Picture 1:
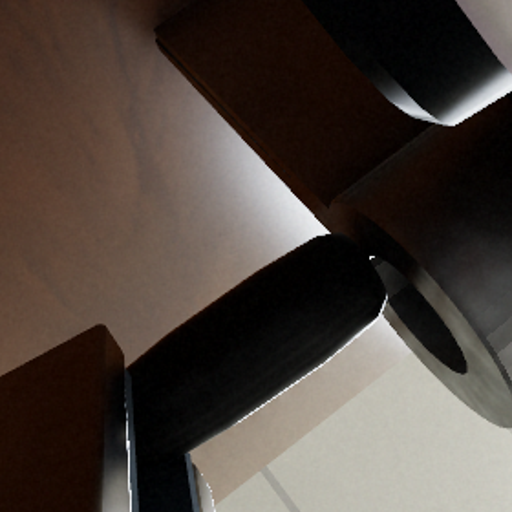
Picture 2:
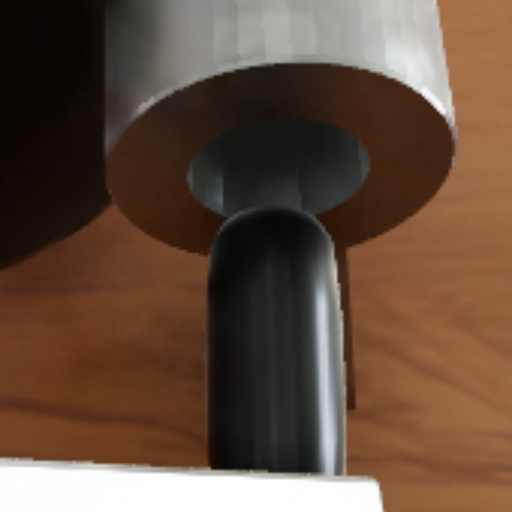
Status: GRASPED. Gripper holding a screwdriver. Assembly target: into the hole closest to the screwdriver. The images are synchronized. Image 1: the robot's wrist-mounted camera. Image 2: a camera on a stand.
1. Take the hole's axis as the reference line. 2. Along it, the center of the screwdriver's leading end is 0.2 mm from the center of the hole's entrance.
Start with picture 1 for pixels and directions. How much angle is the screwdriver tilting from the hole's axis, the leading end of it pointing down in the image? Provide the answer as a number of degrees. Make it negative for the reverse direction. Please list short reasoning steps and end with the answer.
Leading end at (368, 262)
30 mm back along its center line: (191, 386)
If it were straight, that would be at (197, 395)
The difference has a component of 10.8 px up in the image
At about 7.45 px/mm, that's 10.8 / 7.45 = 1.4 mm
Its back end leans asin(1.4 / 30) = 3° that way, so its leading end points down in the image
Final answer: 3
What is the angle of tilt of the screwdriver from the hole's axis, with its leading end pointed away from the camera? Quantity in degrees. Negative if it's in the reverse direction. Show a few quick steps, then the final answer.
If it were straight, the screwdriver would be seen about 78° from end-on
It's seen about 76° from end-on
Its back end leans 78 - 76 = 2° closer to the camera, so its leading end points farther from the camera
Final answer: 2
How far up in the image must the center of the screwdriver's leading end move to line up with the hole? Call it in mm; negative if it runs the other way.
-9.6
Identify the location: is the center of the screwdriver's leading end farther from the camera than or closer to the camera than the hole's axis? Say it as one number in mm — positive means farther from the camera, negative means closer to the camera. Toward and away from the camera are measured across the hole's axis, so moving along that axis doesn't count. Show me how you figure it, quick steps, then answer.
Picture 1: leading end at (368, 262), hole at (416, 314)
Picture 2: leading end at (270, 222), hole at (277, 173)
Let g be the gap along the axis, d the offset away from picture 1's camera, and s the offset downward in picture 1
s ≈ -9.6 mm
In picture 1 it looks 0.5 mm out along the axis: 0.98 g + 0.22 d + 0.01 s = 0.5
In picture 2 it looks -1.3 mm across the axis (right is positive): 0.95 d + 0.31 s = -1.3
Solving: g = 0.2 mm, d = 1.8 mm
Final answer: 1.8
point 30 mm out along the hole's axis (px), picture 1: (241, 453)
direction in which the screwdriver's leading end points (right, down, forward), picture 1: [0.82, -0.54, 0.16]
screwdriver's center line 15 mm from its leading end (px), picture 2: (273, 337)
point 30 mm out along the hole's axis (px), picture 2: (295, 419)
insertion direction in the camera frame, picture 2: [0.01, -0.90, 0.44]
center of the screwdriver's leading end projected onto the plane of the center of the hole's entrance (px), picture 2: (270, 221)
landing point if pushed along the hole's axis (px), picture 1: (369, 261)
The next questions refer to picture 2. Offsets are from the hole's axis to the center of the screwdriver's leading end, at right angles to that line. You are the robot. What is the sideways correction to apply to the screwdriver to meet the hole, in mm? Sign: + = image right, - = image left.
+1.2 mm
